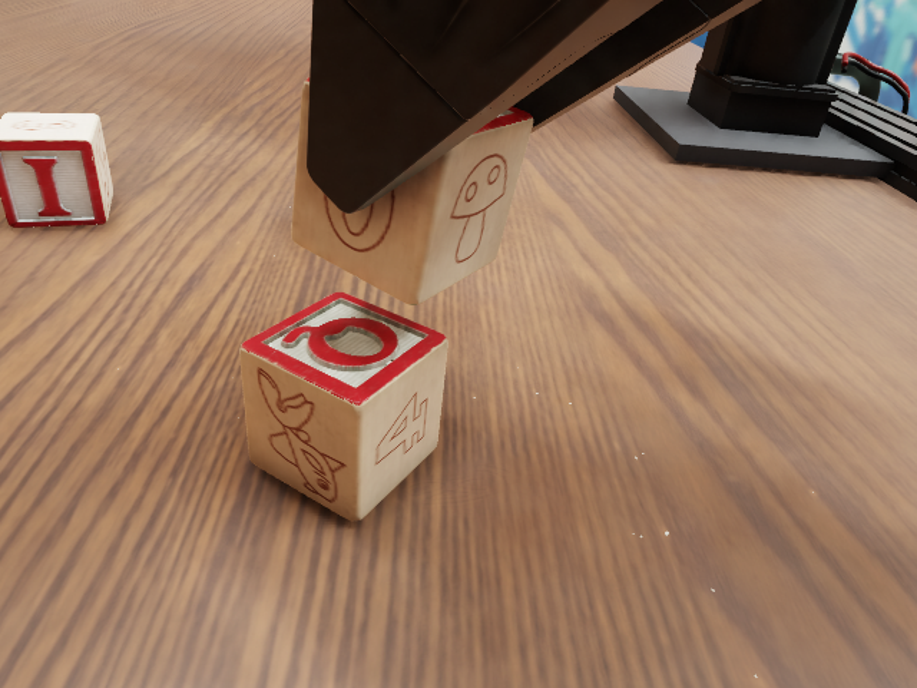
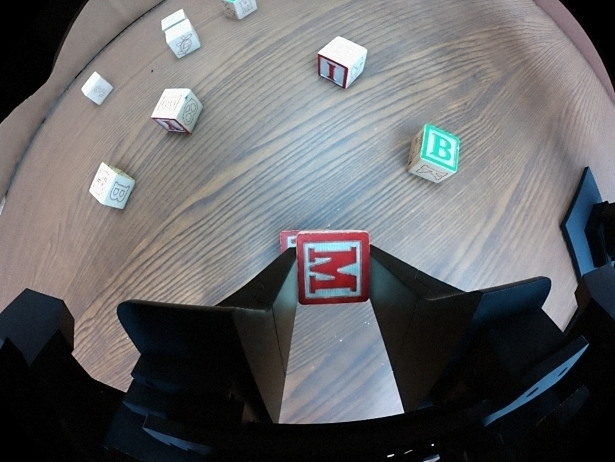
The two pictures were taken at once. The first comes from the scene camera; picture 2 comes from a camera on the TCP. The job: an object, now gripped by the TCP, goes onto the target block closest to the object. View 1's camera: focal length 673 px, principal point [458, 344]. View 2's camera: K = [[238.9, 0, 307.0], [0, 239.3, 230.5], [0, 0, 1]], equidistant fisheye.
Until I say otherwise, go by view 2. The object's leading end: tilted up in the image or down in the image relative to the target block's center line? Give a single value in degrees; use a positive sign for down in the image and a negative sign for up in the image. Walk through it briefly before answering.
Leading end at [327, 258]
20 mm back along its center line: [331, 265]
If it were straight, that would be at [329, 260]
The difference has a component of 4.9 px down in the image
At about 2.25 px/mm, that's 4.9 / 2.25 = 2.2 mm
Its tail end leans asin(2.2 / 20) = 6° that way, so its leading end points up in the image
=> -6
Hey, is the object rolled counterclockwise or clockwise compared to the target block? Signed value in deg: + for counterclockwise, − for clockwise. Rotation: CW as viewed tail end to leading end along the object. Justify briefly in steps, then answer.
Across its leading end, its midline runs from [299, 259] to [355, 257]
Matched to the target block, that would run from [299, 260] to [355, 257]
So it's rolled about 1° clockwise
=> -1
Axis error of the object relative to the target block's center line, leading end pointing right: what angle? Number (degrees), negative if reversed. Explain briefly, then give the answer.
Leading end at [327, 258]
20 mm back along its center line: [331, 265]
If it were straight, that would be at [329, 260]
The difference has a component of 1.8 px right
At about 2.24 px/mm, that's 1.8 / 2.24 = 0.8 mm
Its tail end leans asin(0.8 / 20) = 2° that way, so its leading end points left
=> -2
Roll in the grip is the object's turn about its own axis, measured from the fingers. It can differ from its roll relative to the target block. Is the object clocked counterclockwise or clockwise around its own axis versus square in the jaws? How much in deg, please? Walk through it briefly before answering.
Across its leading end, its midline runs from [299, 259] to [355, 257]
Square in the fingers, that would run from [299, 259] to [355, 257]
So it's rolled about 0°
=> 0 deg
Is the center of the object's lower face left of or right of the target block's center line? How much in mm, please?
12.4 mm right
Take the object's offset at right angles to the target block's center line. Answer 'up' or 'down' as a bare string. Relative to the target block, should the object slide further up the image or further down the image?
up
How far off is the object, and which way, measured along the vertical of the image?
1.7 mm toward the bottom
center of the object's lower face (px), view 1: [397, 250]
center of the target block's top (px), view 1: [347, 340]
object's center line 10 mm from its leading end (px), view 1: [405, 203]
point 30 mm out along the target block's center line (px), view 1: [349, 194]
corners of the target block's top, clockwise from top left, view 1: [234, 344], [338, 288], [452, 335], [359, 407]
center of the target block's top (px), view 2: [306, 255]
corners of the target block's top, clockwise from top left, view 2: [279, 230], [330, 228], [332, 279], [282, 281]
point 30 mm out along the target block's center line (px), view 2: [302, 256]
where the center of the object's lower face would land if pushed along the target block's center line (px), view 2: [326, 257]
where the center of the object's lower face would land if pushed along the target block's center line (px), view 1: [393, 319]
